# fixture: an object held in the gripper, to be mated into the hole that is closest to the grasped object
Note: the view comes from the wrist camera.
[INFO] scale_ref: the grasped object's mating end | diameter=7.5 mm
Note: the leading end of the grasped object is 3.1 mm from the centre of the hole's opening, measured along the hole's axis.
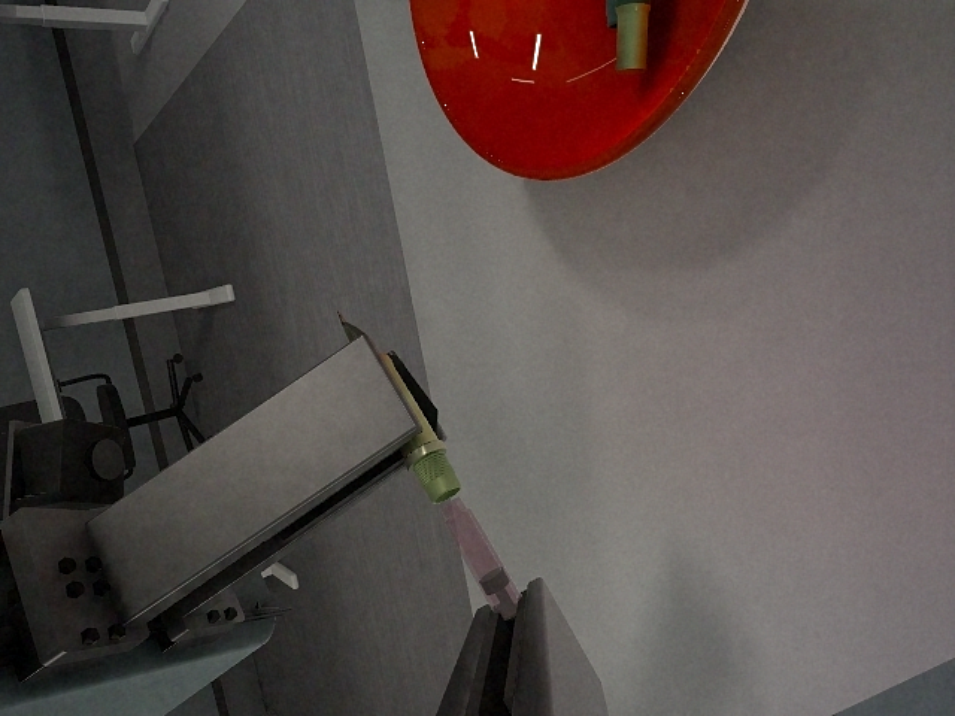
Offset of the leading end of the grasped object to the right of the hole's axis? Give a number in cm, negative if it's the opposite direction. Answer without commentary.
-0.03
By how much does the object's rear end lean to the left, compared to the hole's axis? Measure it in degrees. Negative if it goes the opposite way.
0
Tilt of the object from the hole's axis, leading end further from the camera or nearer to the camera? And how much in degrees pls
nearer, 21°
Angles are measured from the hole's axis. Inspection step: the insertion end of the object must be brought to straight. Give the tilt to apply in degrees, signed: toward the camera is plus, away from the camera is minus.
-21°
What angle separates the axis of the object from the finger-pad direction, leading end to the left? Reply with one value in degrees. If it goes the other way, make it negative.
0
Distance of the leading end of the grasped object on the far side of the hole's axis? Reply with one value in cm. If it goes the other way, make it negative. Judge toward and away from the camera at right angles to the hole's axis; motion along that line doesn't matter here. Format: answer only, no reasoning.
-0.54
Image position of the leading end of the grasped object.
(450, 503)
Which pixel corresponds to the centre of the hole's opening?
(447, 495)
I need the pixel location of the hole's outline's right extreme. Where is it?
(460, 488)
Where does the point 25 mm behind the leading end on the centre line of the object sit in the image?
(502, 594)
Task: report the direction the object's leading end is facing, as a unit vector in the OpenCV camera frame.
[-0.50, -0.87, 0.01]
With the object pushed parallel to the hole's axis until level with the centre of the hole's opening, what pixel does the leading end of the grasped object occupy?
(443, 491)
